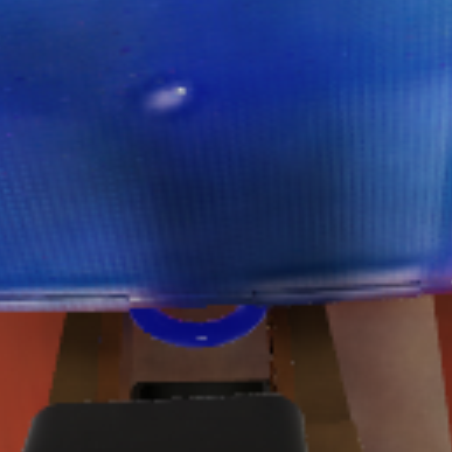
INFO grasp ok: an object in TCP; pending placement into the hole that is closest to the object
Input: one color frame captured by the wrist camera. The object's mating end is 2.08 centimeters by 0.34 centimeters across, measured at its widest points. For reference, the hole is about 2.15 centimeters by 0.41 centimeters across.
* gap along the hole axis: 1.6 cm
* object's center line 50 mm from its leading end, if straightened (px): [184, 151]
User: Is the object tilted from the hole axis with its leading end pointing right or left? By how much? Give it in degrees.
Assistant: left, 1°
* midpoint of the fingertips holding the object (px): [196, 282]
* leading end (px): [200, 342]
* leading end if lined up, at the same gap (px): [201, 352]
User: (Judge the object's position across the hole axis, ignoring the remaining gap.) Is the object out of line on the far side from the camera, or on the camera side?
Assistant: On the far side from the camera, 2 mm.
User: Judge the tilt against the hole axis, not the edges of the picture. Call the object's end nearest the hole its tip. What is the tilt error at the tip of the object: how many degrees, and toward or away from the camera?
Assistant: 10° toward the camera
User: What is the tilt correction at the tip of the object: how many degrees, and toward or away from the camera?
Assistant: 10° away from the camera
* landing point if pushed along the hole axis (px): [203, 384]
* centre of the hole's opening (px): [205, 394]
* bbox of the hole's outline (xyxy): [139, 381, 270, 406]
